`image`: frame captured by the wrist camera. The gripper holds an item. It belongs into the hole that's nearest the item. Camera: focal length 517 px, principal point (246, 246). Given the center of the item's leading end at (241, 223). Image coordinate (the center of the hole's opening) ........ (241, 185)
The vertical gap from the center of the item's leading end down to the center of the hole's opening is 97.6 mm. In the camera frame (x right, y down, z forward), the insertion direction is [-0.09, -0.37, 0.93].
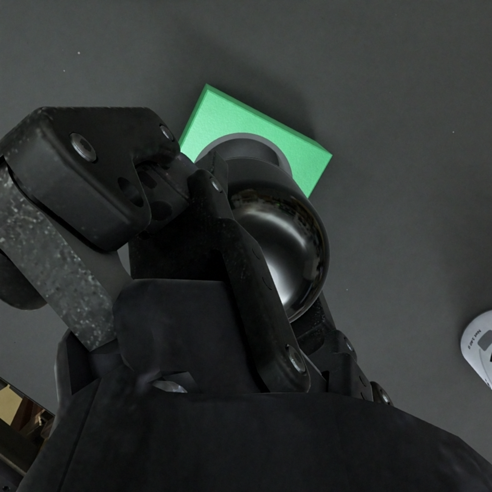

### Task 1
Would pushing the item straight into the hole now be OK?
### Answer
No. Shift the item 8 mm to the right and 11 mm toward the bottom of the picture. Then guide it straight in.
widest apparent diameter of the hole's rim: 93 px
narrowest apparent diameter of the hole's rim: 90 px
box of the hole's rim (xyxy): [194, 138, 287, 229]
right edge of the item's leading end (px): (308, 221)
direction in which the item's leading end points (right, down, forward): [-0.10, -0.37, 0.93]
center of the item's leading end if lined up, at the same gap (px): (261, 248)
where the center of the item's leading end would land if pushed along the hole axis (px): (227, 167)
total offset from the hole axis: 13 mm
